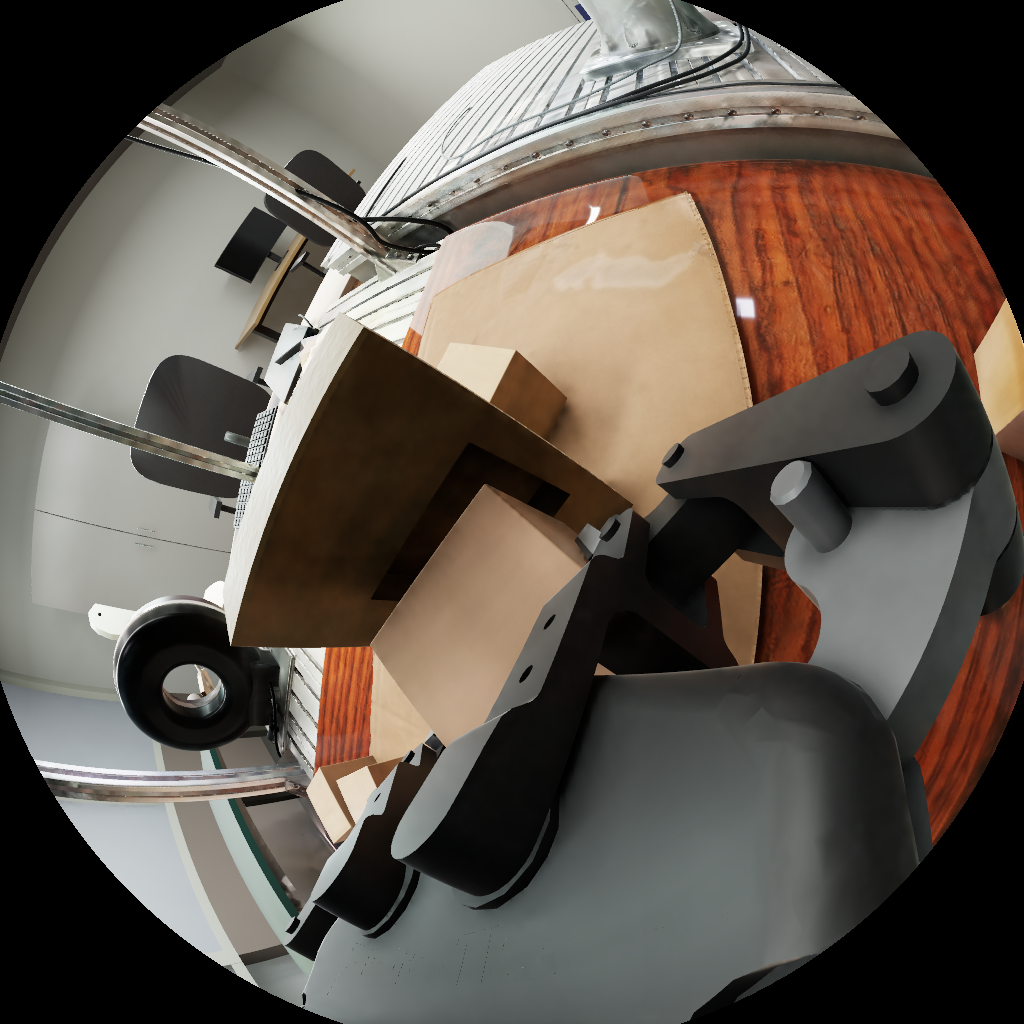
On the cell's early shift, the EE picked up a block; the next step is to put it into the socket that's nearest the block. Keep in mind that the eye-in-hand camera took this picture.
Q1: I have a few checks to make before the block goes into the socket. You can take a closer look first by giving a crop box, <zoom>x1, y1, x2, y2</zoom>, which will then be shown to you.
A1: <zoom>310, 370, 710, 770</zoom>
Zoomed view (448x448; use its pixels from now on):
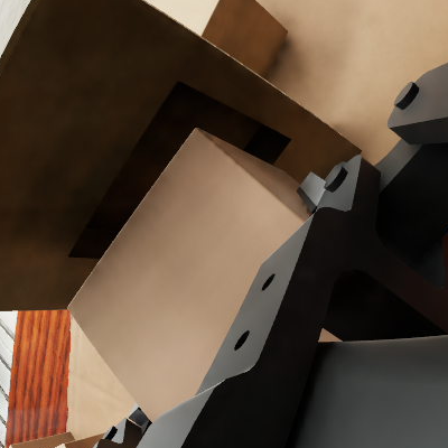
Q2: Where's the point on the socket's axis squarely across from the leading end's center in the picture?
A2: [210, 215]
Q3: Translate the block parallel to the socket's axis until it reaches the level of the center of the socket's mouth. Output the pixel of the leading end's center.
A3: [170, 208]
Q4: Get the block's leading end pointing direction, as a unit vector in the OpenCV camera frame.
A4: [-0.67, -0.58, 0.46]
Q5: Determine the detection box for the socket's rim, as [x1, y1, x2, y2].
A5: [67, 80, 291, 261]
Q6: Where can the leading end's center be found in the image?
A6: [188, 232]
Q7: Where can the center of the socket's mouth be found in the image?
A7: [190, 192]
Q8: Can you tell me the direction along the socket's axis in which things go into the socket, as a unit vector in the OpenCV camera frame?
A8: [-0.59, -0.58, 0.57]
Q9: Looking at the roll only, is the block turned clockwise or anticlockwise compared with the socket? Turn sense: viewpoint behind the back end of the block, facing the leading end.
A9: clockwise
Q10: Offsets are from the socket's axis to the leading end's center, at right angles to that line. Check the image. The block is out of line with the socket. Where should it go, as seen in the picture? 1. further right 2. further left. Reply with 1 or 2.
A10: 1
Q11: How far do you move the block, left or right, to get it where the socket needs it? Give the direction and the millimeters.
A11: 8 mm right
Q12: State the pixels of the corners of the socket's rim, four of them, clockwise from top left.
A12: [177, 80], [291, 139], [199, 261], [67, 257]
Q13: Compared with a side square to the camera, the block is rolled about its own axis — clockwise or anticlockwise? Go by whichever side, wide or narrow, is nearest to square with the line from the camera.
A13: anticlockwise
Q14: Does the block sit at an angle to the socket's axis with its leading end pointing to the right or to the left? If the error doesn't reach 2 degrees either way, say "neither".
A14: left
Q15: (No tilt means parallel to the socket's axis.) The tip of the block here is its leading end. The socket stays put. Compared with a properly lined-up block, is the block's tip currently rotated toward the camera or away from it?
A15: The tip is rotated 6° toward the camera.
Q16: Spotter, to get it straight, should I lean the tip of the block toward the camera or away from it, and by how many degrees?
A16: Away from the camera, 6°
